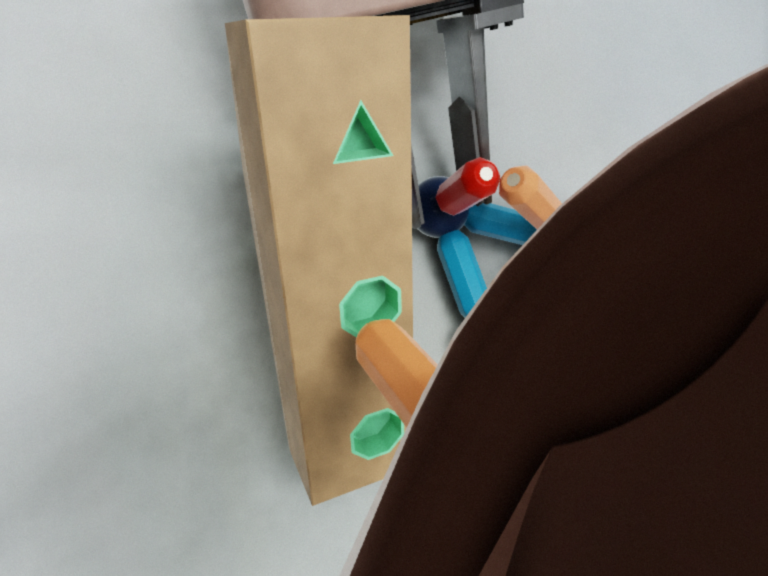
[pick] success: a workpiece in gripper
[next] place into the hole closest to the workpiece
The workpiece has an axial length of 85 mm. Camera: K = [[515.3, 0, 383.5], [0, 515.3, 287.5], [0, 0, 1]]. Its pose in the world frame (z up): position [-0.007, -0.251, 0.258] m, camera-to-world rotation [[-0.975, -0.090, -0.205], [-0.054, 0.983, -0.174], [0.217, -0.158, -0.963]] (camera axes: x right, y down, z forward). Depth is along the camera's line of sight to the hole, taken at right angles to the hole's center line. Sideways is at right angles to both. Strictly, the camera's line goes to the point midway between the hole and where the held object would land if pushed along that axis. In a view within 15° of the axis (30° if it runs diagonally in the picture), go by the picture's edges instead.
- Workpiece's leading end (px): x=372, y=334
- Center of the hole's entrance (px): x=371, y=308
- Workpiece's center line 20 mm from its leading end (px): x=398, y=365
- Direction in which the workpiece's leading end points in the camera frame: [-0.42, -0.40, 0.82]
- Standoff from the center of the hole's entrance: 15.2 mm
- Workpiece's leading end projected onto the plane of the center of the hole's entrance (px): x=356, y=315
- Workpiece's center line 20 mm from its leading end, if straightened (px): x=398, y=365
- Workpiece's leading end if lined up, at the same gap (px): x=389, y=327
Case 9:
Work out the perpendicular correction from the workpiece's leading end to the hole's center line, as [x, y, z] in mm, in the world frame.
[-5.6, -3.1, 0.0]
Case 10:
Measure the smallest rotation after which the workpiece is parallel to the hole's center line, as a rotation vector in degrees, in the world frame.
[0, 0, 0]
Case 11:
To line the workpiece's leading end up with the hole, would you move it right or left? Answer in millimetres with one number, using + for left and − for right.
-5.9
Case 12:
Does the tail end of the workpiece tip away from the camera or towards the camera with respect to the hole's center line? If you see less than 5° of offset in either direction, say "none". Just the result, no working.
none
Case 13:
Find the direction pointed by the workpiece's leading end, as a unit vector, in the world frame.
[0.27, -0.51, -0.81]
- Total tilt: 0°
